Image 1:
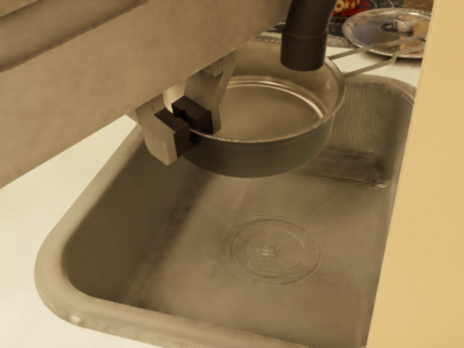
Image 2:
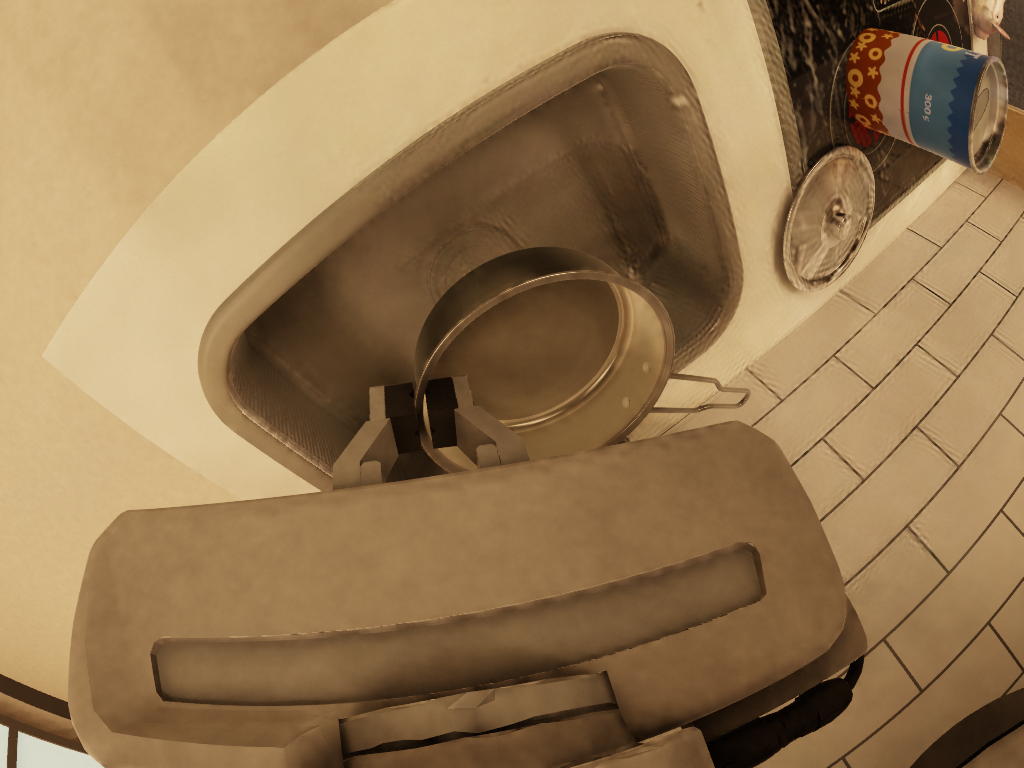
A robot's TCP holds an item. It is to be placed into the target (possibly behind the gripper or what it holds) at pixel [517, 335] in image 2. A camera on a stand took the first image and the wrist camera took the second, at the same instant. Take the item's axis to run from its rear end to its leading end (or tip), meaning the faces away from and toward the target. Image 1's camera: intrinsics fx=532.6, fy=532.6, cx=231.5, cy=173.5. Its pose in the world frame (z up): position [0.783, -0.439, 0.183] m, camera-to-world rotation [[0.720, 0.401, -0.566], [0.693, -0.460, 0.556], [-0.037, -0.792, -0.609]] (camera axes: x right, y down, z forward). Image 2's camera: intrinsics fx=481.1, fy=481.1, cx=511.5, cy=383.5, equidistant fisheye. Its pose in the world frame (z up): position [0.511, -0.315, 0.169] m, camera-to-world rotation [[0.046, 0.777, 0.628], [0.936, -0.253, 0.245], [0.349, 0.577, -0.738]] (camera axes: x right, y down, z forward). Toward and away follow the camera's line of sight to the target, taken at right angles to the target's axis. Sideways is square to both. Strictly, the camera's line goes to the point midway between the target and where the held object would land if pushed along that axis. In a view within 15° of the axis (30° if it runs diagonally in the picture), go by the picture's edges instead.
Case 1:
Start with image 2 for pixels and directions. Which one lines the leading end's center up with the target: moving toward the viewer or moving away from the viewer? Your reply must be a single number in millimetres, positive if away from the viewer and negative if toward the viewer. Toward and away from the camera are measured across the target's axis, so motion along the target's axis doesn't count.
10

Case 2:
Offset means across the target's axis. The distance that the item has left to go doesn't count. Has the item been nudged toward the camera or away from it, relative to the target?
Toward it

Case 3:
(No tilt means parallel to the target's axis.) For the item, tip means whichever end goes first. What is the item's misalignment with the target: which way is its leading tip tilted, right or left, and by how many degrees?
Right, 5 degrees

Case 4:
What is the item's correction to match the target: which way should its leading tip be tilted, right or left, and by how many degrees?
Left, 5 degrees

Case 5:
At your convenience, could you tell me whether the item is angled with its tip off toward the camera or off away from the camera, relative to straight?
Toward

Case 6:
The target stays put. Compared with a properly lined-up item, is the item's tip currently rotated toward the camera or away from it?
The tip is rotated 2° toward the camera.
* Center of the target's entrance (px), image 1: [266, 162]
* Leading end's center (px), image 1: [249, 127]
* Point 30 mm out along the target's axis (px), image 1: [267, 116]
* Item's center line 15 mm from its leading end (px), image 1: [249, 104]
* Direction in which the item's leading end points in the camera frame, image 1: [0.02, 0.73, 0.68]
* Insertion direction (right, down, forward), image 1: [0.04, 0.79, 0.61]
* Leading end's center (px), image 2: [526, 345]
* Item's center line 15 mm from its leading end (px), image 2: [539, 370]
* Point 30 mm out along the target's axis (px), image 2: [545, 374]
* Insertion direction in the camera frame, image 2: [-0.35, -0.58, 0.74]
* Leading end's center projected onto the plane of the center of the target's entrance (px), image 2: [507, 319]
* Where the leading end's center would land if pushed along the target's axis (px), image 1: [249, 159]
